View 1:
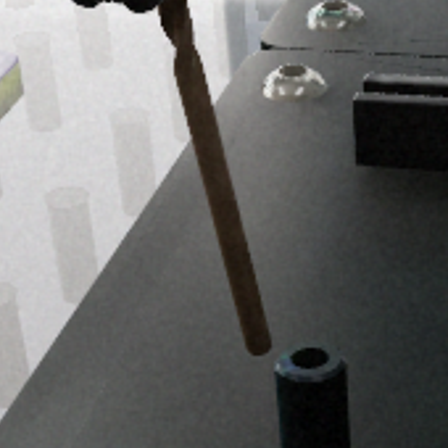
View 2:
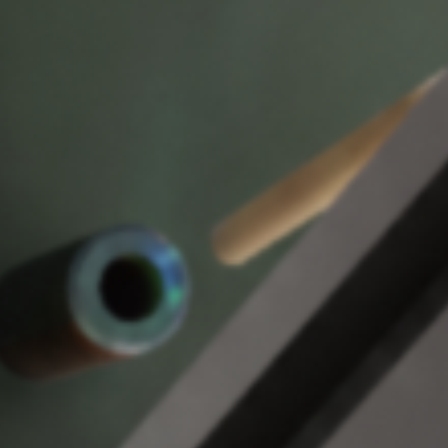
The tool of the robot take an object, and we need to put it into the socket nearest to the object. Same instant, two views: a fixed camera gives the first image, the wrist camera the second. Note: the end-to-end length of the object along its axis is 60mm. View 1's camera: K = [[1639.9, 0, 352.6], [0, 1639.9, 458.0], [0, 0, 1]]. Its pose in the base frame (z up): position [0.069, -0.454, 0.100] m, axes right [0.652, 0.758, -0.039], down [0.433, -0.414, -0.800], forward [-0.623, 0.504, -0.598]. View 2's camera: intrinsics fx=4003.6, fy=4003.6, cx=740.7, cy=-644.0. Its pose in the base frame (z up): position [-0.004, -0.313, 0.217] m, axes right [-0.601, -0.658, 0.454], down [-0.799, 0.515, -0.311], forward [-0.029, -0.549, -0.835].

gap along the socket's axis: 3 mm
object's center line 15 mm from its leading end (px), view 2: [367, 151]
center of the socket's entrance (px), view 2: [131, 288]
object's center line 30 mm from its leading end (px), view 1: [185, 54]
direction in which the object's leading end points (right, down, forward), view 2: [-0.53, 0.45, 0.71]
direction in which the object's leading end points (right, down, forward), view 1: [0.14, 0.68, 0.72]

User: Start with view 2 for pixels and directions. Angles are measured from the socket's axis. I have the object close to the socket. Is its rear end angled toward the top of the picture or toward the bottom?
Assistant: Top

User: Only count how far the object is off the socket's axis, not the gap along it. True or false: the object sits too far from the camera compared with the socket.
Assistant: True

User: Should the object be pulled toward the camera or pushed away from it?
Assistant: pulled

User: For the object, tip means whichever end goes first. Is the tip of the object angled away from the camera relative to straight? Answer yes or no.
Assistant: no

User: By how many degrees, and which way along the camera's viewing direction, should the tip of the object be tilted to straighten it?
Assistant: 9° away from the camera
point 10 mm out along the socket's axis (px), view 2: [199, 263]
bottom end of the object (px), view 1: [259, 348]
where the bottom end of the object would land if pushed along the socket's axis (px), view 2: [211, 250]

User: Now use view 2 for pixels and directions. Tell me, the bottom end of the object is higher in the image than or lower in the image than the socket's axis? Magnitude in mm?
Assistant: 0 mm
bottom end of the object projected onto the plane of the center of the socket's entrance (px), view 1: [261, 372]
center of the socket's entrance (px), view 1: [309, 358]
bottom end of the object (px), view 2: [228, 243]
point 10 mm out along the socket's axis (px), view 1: [303, 260]

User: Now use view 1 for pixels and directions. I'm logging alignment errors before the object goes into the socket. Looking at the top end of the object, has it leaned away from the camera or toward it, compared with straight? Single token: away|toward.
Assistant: toward

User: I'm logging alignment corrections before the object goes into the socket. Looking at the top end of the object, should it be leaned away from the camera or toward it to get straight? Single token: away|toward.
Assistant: away
